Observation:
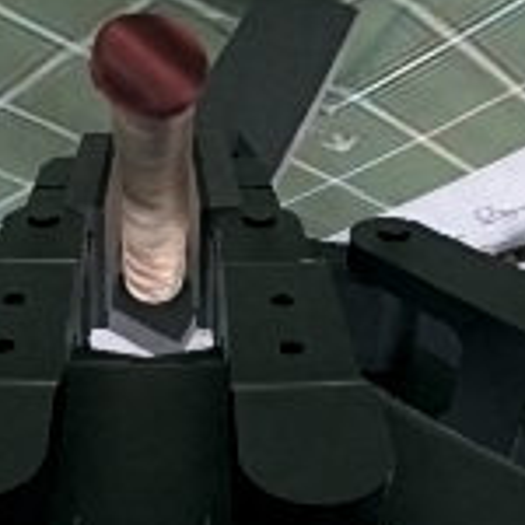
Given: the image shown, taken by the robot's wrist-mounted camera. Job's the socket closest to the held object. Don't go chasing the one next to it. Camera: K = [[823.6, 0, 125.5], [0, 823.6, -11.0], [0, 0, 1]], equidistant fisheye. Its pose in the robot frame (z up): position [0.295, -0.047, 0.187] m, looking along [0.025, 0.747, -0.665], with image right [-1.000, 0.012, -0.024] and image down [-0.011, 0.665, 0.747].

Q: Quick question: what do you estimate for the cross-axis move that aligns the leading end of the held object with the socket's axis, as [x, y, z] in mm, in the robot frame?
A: [0.0, 0.0, -5.4]

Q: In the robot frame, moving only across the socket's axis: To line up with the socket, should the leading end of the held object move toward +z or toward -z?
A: -z

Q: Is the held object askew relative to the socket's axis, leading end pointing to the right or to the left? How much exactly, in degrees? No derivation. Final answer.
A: Right, 1 deg

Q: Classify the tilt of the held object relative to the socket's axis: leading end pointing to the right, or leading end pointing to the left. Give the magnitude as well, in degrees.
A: Right, 1 deg

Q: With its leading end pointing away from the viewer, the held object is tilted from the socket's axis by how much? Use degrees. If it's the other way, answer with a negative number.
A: -3

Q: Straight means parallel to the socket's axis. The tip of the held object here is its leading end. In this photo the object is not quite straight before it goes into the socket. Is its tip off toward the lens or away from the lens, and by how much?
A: Toward the lens, 3°

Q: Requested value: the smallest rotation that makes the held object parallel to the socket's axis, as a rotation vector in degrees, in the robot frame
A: [-3, 0, -1]

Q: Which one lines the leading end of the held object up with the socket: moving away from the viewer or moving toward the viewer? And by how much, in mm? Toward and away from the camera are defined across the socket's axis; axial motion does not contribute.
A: Away, 5.4 mm

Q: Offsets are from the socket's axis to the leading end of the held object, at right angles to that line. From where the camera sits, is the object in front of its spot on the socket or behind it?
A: in front
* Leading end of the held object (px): x=154, y=277
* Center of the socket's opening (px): x=153, y=270
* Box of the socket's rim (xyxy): [116, 236, 191, 304]
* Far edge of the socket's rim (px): x=155, y=236
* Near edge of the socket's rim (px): x=152, y=305
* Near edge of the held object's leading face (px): x=152, y=304
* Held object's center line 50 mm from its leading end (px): x=153, y=165
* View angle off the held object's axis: 24 deg
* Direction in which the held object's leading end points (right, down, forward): [0.03, 0.70, 0.71]
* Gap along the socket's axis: 8.4 mm
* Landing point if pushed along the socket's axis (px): x=153, y=290
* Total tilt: 3 deg
